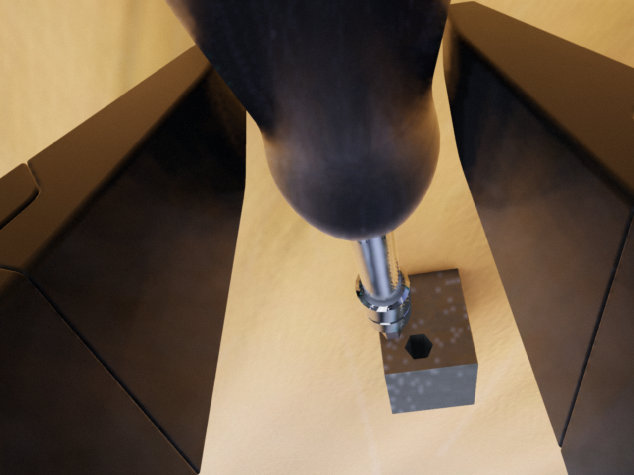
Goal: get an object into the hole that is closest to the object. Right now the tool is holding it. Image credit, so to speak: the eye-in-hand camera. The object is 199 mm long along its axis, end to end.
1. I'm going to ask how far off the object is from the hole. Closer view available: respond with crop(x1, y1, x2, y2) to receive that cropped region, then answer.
crop(310, 250, 460, 400)
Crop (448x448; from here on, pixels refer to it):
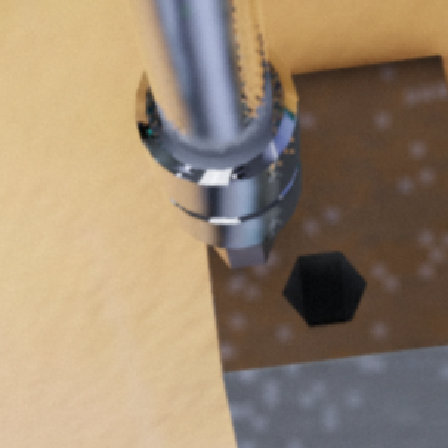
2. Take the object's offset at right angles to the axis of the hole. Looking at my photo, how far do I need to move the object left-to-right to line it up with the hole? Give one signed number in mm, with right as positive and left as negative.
+7.7 mm
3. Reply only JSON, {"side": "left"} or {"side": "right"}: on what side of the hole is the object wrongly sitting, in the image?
{"side": "left"}
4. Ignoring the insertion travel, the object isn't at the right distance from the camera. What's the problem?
It's too close to the camera.
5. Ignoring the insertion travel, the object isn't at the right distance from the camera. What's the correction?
Move it farther from the camera.
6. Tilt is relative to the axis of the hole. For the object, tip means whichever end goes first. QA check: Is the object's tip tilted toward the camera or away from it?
The tip is tilted 12° away from the camera.
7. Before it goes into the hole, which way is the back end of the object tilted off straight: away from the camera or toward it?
The back end is tilted 12° toward the camera.
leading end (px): (244, 238)
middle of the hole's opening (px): (324, 288)
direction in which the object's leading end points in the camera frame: [0.15, 0.36, 0.92]
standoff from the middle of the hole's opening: 16.2 mm
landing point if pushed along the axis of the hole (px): (254, 302)
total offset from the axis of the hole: 7.8 mm
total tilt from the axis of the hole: 12 degrees
